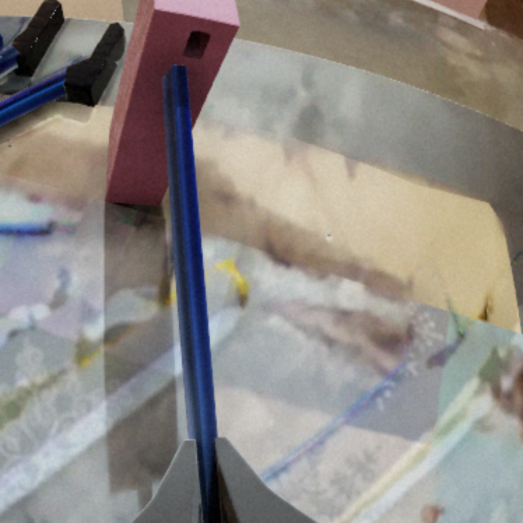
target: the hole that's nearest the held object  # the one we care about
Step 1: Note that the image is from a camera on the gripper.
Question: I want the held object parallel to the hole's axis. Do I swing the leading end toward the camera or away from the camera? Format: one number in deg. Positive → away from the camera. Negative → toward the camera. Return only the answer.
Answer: +14

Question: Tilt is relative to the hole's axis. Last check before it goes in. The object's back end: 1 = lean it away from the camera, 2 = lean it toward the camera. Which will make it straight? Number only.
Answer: 2

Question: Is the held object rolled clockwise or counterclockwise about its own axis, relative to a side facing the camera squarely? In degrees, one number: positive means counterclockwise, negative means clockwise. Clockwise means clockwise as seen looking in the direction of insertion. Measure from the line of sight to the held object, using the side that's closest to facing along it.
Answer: -26

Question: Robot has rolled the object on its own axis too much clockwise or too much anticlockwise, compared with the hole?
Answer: clockwise

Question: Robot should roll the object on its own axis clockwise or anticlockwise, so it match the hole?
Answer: anticlockwise

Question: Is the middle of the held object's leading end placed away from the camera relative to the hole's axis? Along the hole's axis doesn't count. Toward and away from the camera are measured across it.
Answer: Yes

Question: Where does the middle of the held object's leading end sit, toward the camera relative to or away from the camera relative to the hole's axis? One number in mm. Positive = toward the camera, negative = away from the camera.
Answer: -7

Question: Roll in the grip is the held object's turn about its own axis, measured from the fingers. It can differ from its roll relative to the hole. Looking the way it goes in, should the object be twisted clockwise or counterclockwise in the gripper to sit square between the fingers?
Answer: It should be twisted counterclockwise in the gripper.

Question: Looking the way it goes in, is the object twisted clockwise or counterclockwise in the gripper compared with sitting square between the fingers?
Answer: It's twisted clockwise in the gripper.

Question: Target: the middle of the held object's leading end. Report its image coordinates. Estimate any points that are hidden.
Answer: (174, 72)

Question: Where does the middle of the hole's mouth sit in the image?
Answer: (196, 44)

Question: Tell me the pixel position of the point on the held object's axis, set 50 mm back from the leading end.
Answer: (186, 235)

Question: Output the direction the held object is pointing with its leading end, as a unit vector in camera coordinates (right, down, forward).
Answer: [-0.08, -0.99, 0.10]

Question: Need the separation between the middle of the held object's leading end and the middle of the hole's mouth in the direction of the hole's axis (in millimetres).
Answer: 5 mm

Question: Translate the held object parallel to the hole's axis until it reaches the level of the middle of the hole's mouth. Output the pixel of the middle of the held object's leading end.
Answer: (173, 63)
